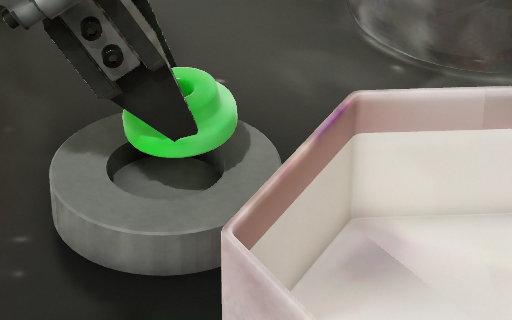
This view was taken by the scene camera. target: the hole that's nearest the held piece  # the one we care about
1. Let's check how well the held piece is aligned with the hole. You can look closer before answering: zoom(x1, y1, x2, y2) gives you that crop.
zoom(50, 10, 340, 300)
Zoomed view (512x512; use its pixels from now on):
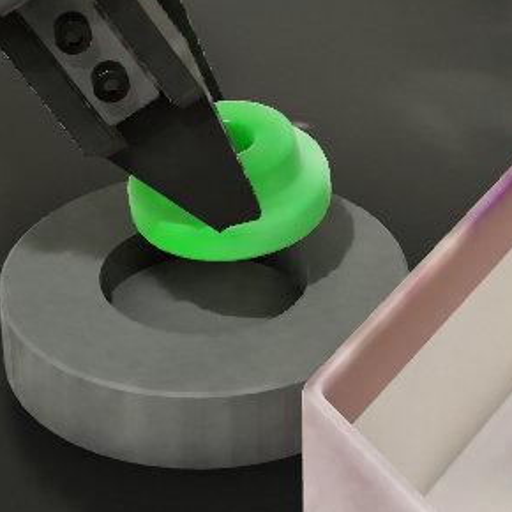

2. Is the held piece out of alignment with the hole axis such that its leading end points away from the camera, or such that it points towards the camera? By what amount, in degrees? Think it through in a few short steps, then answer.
If it were straight, the held piece would be seen about 58° from end-on
It's seen about 55° from end-on
Its tail end leans 58 - 55 = 3° towards the camera, so its leading end points away from the camera
So: Away, 3°
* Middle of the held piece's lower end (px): (231, 203)
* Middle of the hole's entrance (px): (204, 274)
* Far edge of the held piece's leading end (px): (228, 148)
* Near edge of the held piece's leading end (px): (234, 262)
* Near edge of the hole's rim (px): (205, 334)
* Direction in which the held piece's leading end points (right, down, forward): [0.06, 0.80, 0.59]

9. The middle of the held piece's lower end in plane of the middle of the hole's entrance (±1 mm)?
No
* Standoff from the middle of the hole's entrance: 14.0 mm
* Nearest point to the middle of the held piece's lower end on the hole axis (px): (202, 202)
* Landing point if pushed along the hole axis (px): (233, 275)
